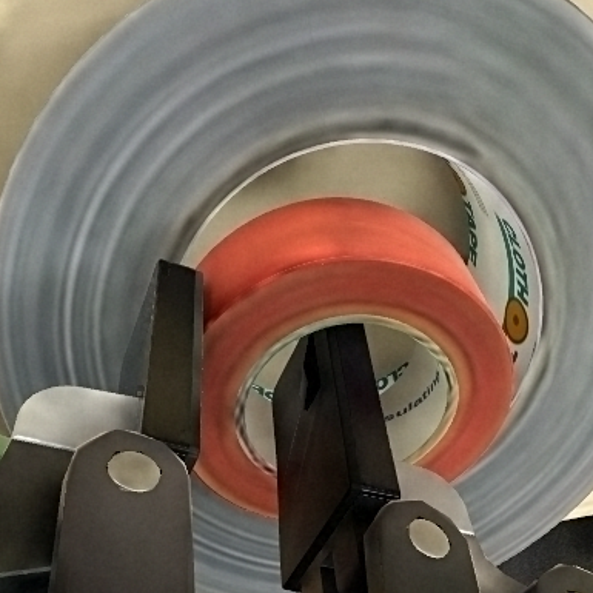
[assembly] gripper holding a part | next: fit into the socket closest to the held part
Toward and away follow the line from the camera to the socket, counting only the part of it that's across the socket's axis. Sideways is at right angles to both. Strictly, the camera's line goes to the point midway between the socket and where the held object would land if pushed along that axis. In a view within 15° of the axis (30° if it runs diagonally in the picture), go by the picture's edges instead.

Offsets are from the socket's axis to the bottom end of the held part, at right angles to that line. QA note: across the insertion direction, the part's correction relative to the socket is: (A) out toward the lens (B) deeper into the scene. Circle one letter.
B
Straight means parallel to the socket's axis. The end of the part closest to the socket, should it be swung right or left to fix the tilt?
It should be swung left.
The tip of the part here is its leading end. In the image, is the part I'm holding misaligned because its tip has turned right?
Yes
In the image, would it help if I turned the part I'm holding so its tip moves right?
No
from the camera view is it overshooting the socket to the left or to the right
to the left
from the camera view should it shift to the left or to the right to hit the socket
to the right
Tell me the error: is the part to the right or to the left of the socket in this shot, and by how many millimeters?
To the left, 5 millimeters
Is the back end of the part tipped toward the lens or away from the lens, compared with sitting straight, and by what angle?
Away from the lens, 11.0°
